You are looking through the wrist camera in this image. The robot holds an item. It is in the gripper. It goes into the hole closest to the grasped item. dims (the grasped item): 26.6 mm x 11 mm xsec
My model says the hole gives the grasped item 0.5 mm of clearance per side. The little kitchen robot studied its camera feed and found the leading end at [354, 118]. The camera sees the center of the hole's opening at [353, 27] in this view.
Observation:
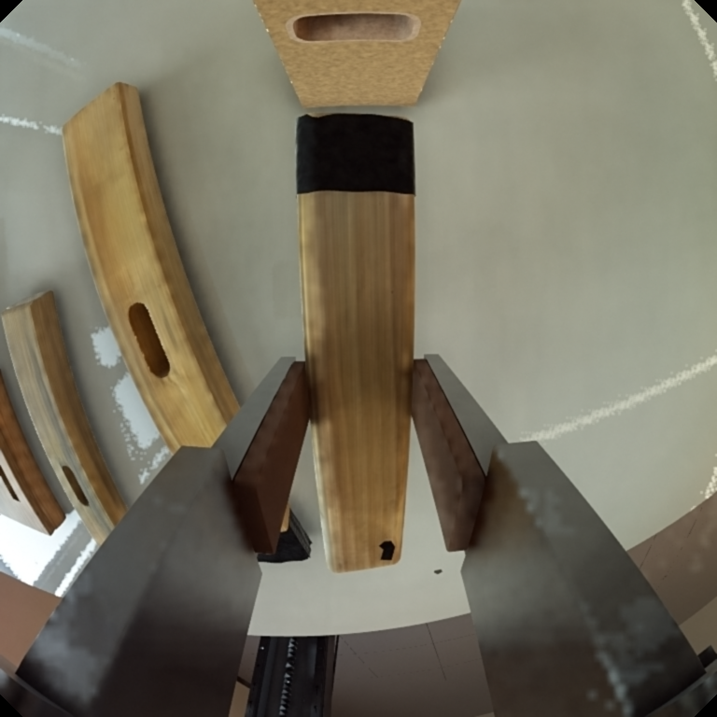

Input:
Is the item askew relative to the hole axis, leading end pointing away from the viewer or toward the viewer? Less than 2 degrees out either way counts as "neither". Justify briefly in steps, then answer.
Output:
Leading end at [354, 118]
50 mm back along its center line: [359, 329]
If it were straight, that would be at [357, 328]
The difference has a component of 0.9 px toward the viewer
At about 1.05 px/mm, that's 0.9 / 1.05 = 0.9 mm
Its back end leans asin(0.9 / 50) = 1° that way, so its leading end points away from the viewer
Answer: neither
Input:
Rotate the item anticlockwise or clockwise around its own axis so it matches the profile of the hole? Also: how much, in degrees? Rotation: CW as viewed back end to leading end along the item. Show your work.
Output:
Across its leading end, its midline runs from [295, 118] to [410, 122]
Matched to the hole, that would run from [296, 122] to [412, 119]
So it's rolled about 10° clockwise
Answer: Anticlockwise, 10 degrees
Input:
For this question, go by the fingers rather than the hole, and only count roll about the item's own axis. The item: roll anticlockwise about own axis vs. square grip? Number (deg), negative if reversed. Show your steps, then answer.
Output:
Across its leading end, its midline runs from [295, 118] to [410, 122]
Square in the fingers, that would run from [296, 122] to [412, 119]
So it's rolled about 10° clockwise
Answer: -10
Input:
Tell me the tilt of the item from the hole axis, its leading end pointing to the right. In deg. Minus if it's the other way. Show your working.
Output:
Leading end at [354, 118]
50 mm back along its center line: [359, 329]
If it were straight, that would be at [357, 328]
The difference has a component of 1.2 px to the right
At about 4.25 px/mm, that's 1.2 / 4.25 = 0.3 mm
Its back end leans asin(0.3 / 50) = 0° that way
Answer: 0
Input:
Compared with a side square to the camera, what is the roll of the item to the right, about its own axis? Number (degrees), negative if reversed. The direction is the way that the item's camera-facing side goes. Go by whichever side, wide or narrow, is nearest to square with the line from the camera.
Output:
10
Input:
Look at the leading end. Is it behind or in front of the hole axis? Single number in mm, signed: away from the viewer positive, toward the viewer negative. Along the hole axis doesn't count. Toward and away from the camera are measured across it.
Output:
4.2
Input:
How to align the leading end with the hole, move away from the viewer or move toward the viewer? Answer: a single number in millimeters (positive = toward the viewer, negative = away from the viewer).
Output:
4.2
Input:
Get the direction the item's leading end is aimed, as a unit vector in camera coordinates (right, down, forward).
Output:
[-0.02, -0.95, -0.31]
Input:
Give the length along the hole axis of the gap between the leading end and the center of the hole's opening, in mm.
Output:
24.6 mm
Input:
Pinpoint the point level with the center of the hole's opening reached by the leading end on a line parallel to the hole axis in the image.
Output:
[353, 36]
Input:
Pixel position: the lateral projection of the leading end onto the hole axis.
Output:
[354, 112]
